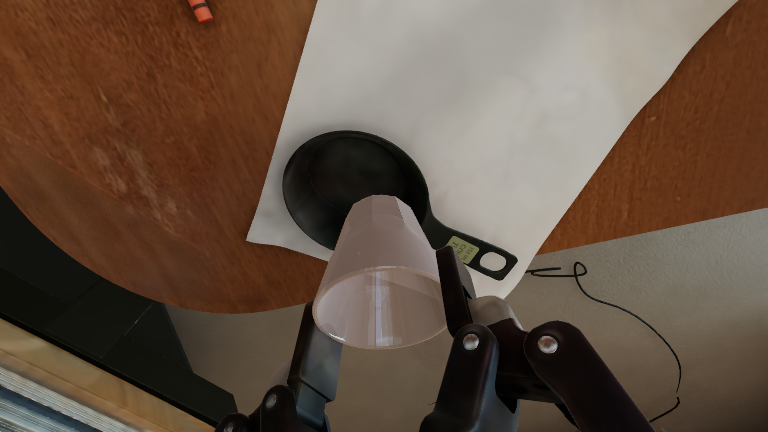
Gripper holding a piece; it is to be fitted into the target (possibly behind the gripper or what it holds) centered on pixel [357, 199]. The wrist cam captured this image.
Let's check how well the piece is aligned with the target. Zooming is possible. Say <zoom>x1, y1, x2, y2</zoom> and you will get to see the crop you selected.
<zoom>150, 50, 480, 380</zoom>
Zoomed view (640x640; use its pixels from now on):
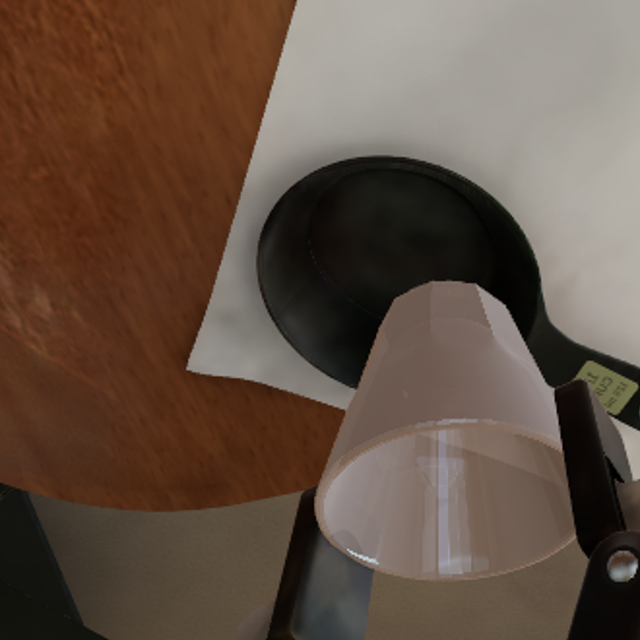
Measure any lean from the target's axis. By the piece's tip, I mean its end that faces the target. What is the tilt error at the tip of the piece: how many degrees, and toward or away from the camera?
16° toward the camera
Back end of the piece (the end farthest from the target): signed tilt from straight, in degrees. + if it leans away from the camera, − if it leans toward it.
16°
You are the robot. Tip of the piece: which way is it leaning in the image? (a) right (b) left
b
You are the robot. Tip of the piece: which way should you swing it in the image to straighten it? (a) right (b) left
a
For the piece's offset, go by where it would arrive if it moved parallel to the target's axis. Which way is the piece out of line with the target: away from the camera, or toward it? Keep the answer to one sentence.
It is out of line toward the camera.
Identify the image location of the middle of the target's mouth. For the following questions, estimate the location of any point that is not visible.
(401, 289)
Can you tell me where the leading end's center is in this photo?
(445, 328)
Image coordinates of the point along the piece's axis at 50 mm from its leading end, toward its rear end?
(455, 484)
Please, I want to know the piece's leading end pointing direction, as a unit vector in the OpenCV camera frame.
[-0.05, -0.66, 0.75]
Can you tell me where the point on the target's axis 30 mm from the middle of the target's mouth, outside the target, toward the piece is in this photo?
(397, 332)
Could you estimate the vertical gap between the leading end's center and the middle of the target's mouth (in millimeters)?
31 mm
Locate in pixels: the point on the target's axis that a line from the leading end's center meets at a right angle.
(397, 333)
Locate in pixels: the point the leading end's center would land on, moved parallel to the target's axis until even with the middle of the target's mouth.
(444, 285)
